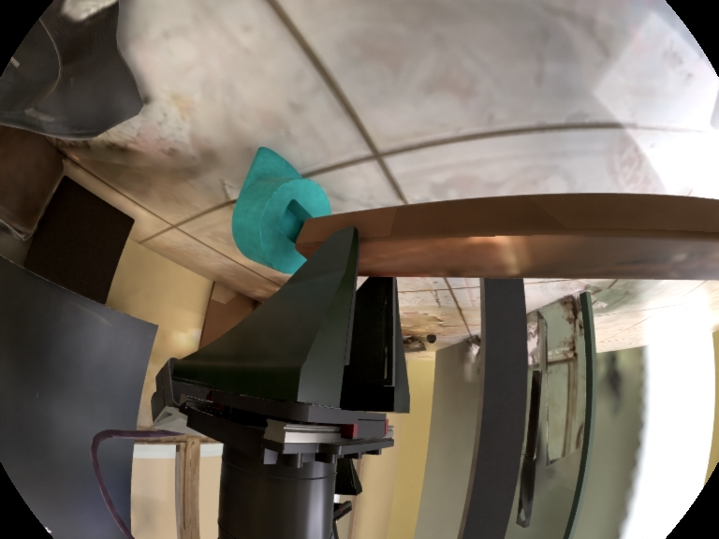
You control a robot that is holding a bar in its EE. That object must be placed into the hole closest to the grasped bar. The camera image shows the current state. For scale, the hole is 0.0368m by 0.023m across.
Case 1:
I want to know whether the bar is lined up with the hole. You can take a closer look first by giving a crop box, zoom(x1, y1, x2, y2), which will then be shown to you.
zoom(230, 90, 560, 420)
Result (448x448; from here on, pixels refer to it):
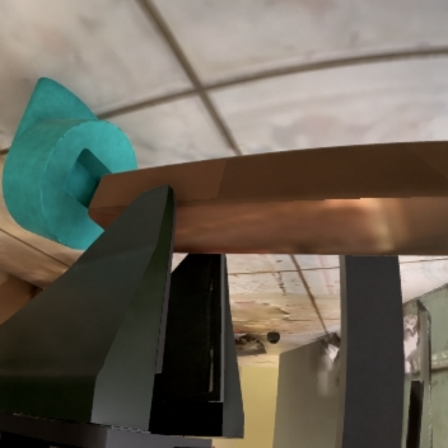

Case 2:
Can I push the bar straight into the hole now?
Not yet. Tilt the bar's tail end 13° toward the bottom of the picture, pivoting on its leading end. Roll it 4° counterclockwise, as seen from its tail end. Shift the bar 10.5 mm toward the top of the picture and 1.2 mm to the far side. Then push it straight in.

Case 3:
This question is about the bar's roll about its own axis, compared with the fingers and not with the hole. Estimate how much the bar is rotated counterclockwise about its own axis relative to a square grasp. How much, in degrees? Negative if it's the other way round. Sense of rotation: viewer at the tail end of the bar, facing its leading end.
-1
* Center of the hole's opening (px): (95, 186)
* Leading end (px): (119, 215)
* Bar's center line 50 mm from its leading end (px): (219, 210)
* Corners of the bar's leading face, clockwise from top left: (104, 171), (148, 215), (134, 255), (85, 214)
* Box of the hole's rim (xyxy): [60, 145, 125, 223]
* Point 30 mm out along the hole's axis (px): (142, 196)
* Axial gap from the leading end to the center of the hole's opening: 21.0 mm
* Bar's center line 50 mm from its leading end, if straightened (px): (216, 241)
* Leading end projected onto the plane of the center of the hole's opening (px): (88, 206)
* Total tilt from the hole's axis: 13°
